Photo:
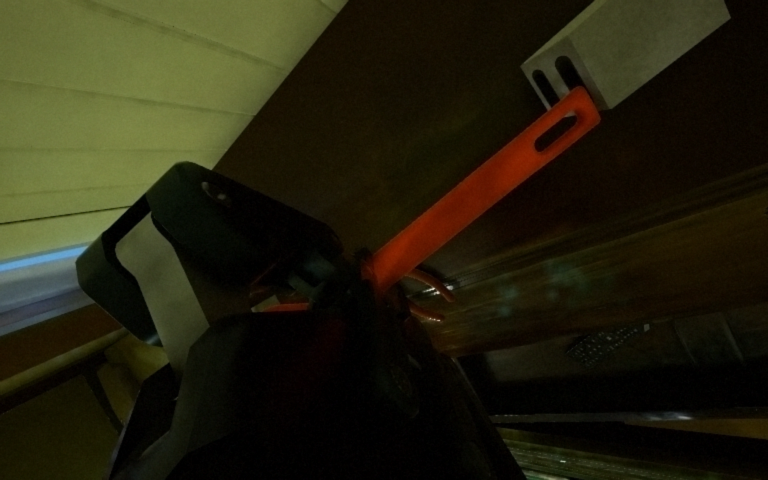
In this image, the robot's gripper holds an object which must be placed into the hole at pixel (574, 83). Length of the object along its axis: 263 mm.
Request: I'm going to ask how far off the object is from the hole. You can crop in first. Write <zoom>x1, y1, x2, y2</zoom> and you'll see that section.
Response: <zoom>420, 0, 630, 210</zoom>
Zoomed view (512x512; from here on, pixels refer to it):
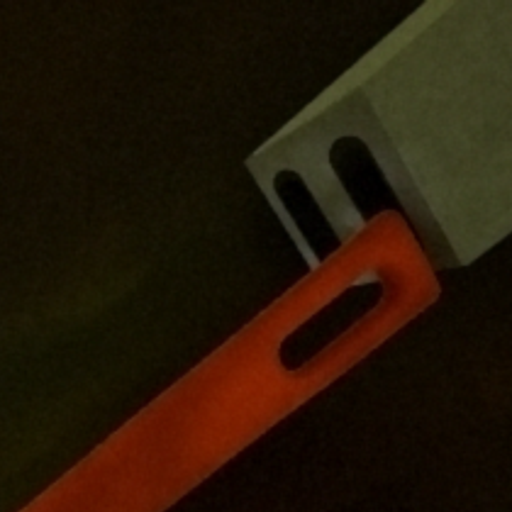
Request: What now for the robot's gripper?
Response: Swing the object's rear end 7.9° to the far side, pivoting on its leading end. Shift the object 12.9 mm toward the top of the picture and 6.5 mm to the far side. Then slide it straight in.
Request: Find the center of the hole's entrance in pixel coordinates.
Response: (375, 202)
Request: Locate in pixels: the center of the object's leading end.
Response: (415, 250)
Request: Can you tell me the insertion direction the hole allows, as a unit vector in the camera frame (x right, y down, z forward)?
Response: [0.75, -0.61, -0.24]
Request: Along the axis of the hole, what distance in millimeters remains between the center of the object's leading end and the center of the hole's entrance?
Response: 3.6 mm
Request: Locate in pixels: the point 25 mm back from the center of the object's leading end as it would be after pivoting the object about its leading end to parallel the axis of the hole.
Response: (303, 338)
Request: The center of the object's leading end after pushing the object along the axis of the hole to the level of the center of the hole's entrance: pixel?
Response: (432, 237)
